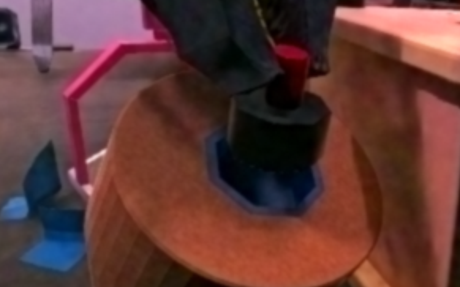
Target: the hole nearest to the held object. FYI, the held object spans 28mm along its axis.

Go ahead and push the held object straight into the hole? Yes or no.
No. Swing the held object's tail end 20° to the right and 12° toward the viewer, pivoting on its leading end. Then guide it straight in.
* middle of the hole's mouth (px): (267, 165)
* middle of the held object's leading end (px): (275, 148)
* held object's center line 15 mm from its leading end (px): (283, 99)
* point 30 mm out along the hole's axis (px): (314, 94)
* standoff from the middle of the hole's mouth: 7.3 mm
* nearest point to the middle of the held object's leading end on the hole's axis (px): (278, 149)
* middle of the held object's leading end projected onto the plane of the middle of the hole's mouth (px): (265, 164)
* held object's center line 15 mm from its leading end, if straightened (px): (298, 113)
